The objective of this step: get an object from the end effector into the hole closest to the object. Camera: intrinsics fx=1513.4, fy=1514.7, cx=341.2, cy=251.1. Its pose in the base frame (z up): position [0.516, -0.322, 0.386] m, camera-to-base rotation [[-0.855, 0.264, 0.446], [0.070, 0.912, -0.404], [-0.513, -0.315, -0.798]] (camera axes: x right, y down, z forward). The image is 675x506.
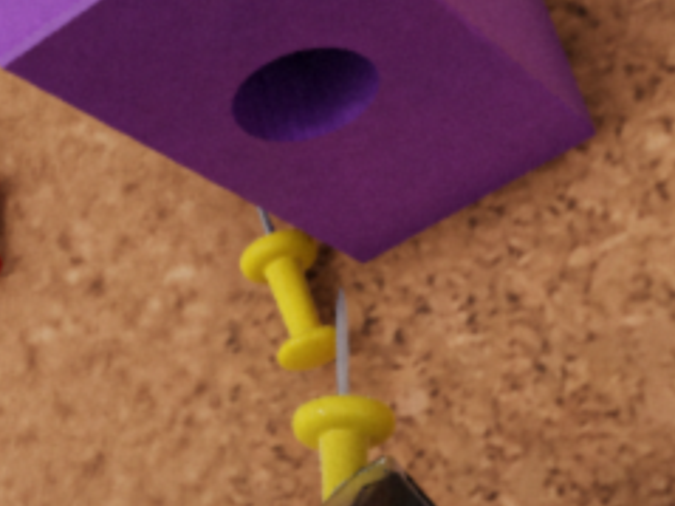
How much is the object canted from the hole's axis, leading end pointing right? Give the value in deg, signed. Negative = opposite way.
12.6

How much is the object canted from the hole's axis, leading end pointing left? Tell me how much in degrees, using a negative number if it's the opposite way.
-12.6

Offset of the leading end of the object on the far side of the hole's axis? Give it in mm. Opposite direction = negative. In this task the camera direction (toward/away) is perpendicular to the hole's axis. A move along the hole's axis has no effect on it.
6.8

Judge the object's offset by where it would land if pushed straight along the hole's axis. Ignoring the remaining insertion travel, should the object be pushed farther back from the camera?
No.

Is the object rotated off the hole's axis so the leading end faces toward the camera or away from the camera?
away

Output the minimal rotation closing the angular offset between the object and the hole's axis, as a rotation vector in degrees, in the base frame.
[-7, -1, 11]

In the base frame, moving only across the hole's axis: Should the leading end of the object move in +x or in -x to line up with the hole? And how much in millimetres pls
-x, 4.1 mm

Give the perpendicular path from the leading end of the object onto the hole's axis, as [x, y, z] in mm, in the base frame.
[-4.1, -0.8, 5.6]

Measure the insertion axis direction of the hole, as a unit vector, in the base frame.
[0.20, -0.98, 0.00]

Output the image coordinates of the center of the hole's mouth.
(306, 96)

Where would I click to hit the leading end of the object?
(341, 286)

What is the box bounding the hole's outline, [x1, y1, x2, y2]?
[231, 47, 379, 141]

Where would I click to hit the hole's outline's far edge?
(317, 137)

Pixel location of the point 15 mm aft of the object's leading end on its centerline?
(344, 459)

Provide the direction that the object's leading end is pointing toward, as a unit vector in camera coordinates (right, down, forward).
[-0.02, -0.86, 0.51]

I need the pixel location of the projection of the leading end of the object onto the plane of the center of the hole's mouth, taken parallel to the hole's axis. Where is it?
(301, 145)

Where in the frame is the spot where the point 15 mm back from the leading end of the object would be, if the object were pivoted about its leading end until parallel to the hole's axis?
(388, 454)
